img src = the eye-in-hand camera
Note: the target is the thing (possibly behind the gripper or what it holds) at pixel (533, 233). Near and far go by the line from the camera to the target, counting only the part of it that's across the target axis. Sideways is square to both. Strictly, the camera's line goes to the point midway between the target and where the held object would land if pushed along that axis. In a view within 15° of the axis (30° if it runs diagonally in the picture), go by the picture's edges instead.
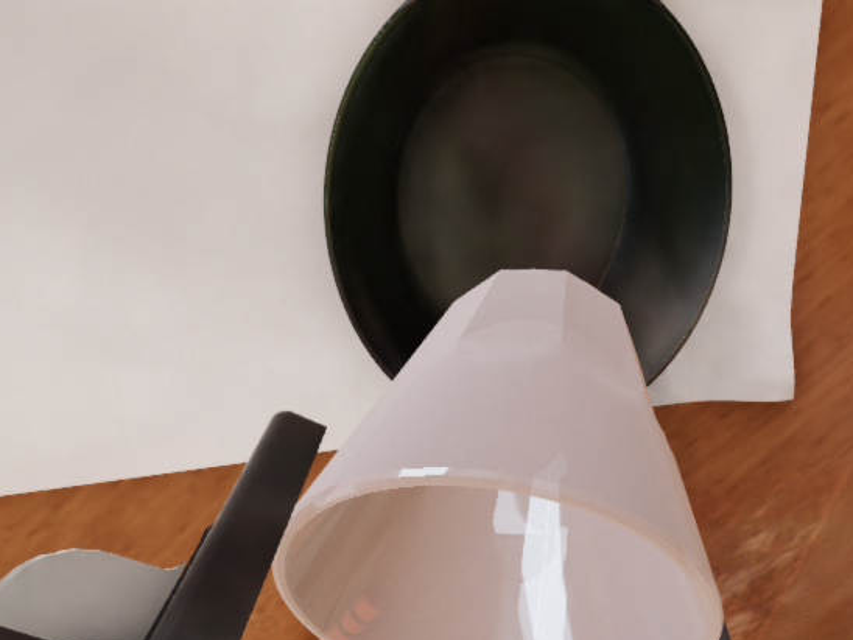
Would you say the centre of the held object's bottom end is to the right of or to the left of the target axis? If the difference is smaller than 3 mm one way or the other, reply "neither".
Left

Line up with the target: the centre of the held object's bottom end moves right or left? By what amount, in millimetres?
Right, 9.5 mm

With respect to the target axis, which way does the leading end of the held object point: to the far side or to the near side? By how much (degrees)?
Near side, 10°

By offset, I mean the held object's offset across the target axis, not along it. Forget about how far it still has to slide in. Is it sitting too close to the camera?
No

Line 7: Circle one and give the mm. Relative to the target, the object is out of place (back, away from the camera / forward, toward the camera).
Back, away from the camera, 14.5 mm

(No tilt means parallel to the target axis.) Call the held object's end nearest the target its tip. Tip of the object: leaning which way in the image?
Right

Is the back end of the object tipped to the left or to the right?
left

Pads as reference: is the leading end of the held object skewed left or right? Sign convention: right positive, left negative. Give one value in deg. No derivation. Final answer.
+1
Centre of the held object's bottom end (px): (539,346)
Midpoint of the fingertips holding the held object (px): (491,532)
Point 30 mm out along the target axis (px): (560,270)
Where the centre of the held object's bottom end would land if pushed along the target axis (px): (526,318)
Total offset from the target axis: 17.3 mm
